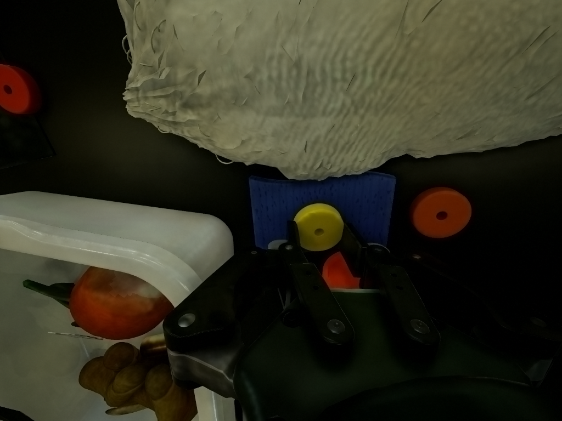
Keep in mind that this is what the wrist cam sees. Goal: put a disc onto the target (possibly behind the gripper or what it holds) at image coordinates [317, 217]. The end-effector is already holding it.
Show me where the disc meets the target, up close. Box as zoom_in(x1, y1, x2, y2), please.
zoom_in(130, 101, 450, 421)
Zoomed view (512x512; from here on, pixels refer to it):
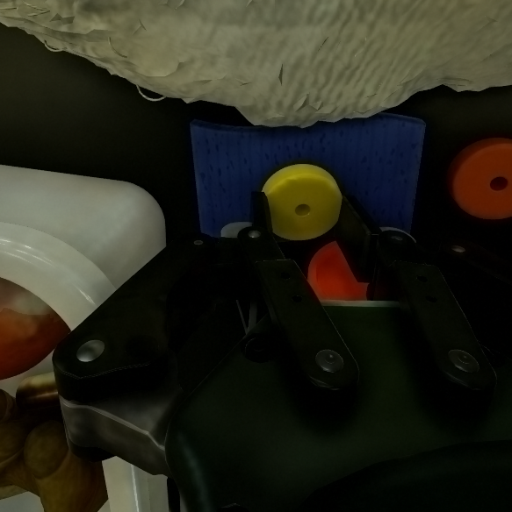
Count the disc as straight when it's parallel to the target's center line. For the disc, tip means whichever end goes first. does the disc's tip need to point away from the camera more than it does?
yes
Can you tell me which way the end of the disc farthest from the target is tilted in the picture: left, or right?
Right
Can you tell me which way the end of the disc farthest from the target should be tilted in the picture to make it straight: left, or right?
Left
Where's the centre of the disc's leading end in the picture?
(298, 196)
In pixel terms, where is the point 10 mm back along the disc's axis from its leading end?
(302, 209)
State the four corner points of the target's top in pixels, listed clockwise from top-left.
(183, 125), (426, 113), (414, 248), (202, 242)
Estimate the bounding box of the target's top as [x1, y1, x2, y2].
[183, 113, 426, 248]
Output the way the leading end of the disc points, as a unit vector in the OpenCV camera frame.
[-0.02, -0.52, 0.86]
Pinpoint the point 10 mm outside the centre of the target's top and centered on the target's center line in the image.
(298, 196)
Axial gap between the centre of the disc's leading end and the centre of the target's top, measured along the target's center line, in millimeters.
7.3 mm
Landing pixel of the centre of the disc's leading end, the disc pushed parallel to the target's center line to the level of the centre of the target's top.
(299, 190)
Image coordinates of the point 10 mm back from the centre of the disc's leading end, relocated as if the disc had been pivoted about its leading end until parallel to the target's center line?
(297, 206)
